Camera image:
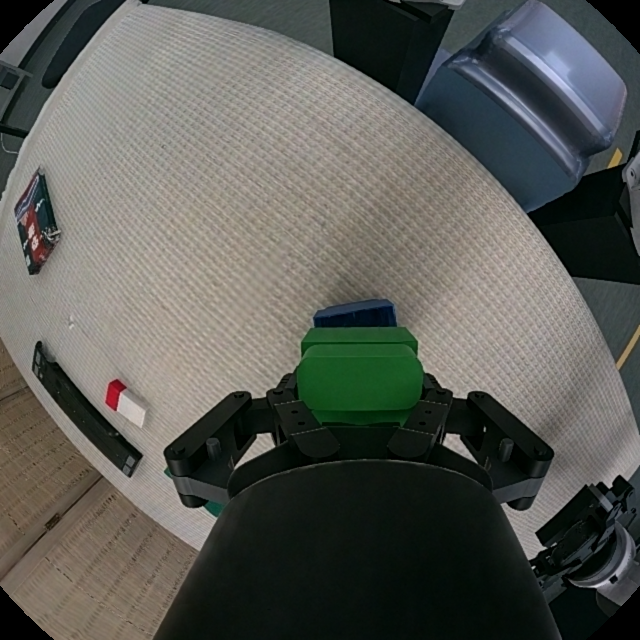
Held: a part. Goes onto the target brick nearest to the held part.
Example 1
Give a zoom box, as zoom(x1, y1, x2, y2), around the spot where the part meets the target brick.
zoom(220, 250, 430, 460)
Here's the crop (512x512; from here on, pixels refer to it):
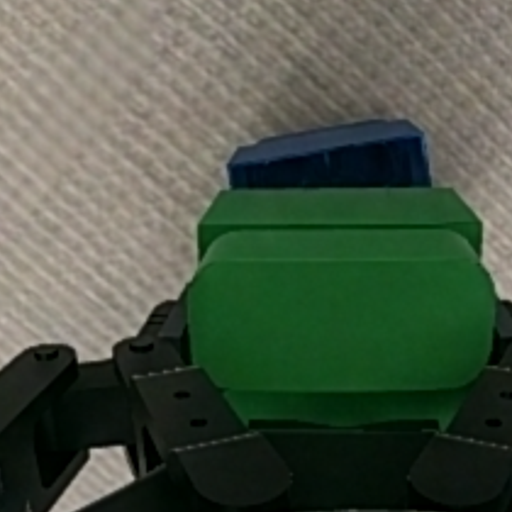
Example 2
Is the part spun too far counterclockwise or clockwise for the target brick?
Clockwise
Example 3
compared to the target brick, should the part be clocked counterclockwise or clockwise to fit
counterclockwise
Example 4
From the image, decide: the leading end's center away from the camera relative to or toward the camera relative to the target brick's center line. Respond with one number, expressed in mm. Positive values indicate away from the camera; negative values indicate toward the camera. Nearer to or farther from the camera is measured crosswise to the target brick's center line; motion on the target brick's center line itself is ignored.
6.0
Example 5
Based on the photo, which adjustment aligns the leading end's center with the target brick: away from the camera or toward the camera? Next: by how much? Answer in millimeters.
6.0 mm toward
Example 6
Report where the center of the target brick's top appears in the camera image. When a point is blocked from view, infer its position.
[340, 243]
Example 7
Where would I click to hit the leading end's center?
[336, 298]
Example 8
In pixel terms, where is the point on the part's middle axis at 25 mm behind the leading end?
[338, 335]
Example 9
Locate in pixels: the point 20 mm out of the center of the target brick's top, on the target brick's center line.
[343, 263]
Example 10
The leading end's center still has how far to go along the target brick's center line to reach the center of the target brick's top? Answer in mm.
Unclear from this far: roughly 16 to 39 mm. A closer look would help.
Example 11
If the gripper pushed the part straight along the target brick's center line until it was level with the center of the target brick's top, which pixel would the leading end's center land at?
[332, 262]
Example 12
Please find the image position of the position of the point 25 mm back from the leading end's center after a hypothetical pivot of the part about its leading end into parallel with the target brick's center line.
[340, 335]
